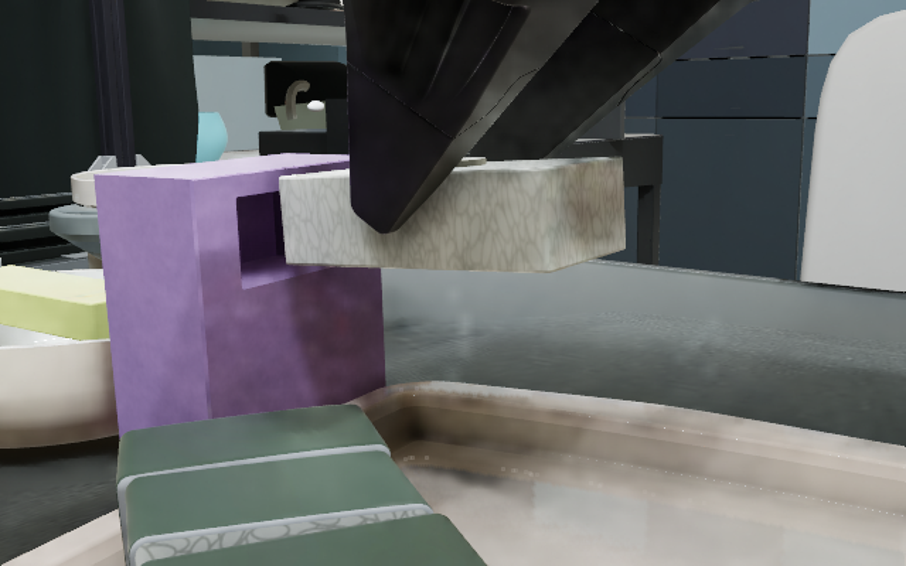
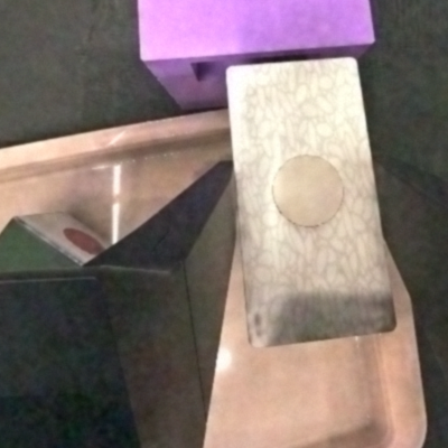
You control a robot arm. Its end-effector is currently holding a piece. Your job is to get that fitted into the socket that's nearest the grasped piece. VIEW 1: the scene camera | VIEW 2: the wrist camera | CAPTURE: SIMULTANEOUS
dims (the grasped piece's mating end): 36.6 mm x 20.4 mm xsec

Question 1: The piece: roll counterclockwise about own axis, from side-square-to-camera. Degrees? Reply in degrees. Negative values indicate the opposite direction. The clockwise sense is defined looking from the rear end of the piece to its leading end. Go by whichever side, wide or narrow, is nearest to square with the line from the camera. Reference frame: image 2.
-9
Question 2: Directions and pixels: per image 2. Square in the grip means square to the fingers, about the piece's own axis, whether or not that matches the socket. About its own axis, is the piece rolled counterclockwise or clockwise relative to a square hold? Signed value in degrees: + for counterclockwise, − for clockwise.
-4
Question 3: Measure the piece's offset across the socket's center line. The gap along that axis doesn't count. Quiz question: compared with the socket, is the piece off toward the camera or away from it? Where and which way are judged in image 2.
Toward it
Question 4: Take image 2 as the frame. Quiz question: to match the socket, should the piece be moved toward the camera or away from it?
Away from it
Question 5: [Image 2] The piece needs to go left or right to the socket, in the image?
Left
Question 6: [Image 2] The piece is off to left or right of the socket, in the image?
Right
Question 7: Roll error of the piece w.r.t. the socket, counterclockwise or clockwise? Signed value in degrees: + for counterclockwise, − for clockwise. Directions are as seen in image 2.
-1
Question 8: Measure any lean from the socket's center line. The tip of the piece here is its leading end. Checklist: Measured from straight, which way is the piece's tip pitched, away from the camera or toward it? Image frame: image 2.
The tip is pitched 3° away from the camera.
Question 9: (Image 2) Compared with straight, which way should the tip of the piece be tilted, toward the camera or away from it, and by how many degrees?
Toward the camera, 3°
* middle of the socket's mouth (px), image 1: (296, 232)
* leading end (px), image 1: (330, 213)
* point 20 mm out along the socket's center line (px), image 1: (360, 238)
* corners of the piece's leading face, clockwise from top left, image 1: (274, 176), (374, 166), (380, 244), (282, 265)
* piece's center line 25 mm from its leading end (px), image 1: (412, 212)
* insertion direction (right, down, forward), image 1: [-0.83, -0.09, 0.55]
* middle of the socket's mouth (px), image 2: (254, 68)
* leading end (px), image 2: (287, 72)
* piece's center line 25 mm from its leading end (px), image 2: (296, 155)
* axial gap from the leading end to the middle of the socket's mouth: 3.1 mm
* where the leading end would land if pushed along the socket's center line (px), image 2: (286, 62)
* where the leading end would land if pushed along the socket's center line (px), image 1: (321, 212)
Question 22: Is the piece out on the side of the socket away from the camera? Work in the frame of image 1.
Yes
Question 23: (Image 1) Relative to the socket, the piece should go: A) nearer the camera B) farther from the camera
A
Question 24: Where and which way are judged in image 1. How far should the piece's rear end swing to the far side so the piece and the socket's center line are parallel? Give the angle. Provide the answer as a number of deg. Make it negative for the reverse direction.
1
